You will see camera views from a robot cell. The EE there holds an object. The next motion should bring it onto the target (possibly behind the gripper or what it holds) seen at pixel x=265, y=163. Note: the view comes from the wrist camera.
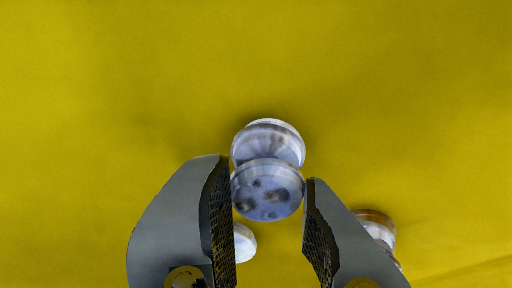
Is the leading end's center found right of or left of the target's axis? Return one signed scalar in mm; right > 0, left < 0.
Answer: 1

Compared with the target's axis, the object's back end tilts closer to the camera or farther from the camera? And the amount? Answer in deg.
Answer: Closer, 2.5°

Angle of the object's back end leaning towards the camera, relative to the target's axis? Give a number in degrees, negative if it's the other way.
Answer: 2.5

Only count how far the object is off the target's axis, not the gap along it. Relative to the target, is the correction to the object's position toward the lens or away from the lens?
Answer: Toward the lens

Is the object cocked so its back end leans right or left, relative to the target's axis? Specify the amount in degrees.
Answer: Right, 8.8°

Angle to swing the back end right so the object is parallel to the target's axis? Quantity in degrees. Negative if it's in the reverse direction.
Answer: -8.8
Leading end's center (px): [265, 185]
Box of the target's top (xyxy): [232, 137, 299, 186]
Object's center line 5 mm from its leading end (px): [266, 196]
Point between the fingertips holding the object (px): [266, 183]
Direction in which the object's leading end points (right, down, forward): [-0.03, -0.65, 0.76]
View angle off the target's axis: 45.2°
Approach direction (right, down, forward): [0.12, -0.67, 0.73]
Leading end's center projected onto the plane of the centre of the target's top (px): [268, 168]
